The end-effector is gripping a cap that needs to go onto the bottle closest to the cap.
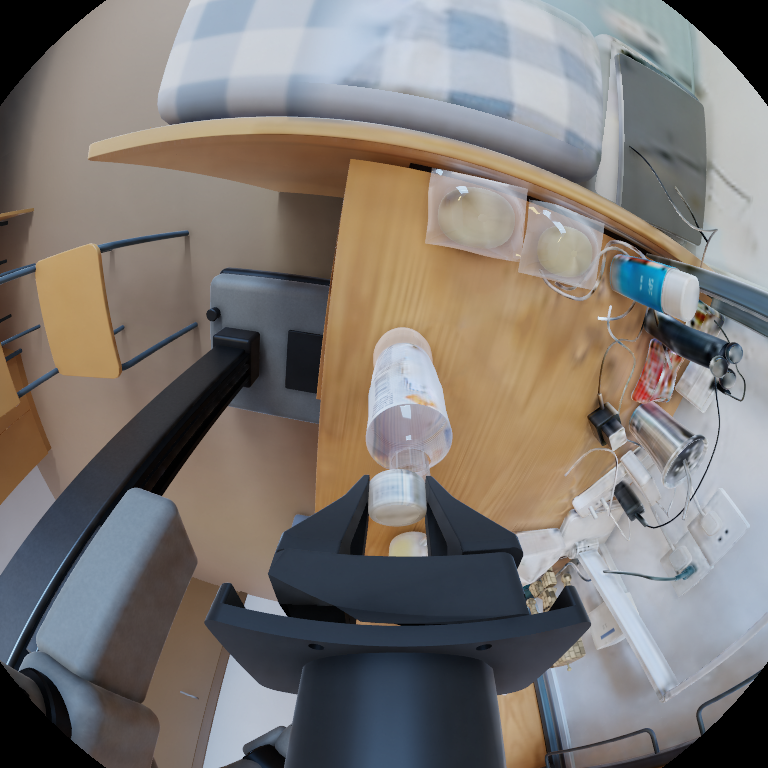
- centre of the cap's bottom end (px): (396, 483)
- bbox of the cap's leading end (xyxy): [370, 468, 422, 496]
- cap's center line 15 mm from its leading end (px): (397, 507)
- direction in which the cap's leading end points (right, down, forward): [0.00, -0.63, 0.77]
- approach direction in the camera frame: [0.02, -0.46, 0.89]
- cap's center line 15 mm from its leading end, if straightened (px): (397, 504)
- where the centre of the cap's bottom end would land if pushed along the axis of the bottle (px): (396, 462)
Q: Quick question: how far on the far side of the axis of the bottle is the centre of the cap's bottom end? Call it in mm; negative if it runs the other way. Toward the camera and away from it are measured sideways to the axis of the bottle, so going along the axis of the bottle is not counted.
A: -12.7
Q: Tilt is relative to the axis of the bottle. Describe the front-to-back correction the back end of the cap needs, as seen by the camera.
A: Leaning toward the camera
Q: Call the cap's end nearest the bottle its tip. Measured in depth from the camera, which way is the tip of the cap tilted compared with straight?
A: Toward the camera
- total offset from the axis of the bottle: 14.8 mm
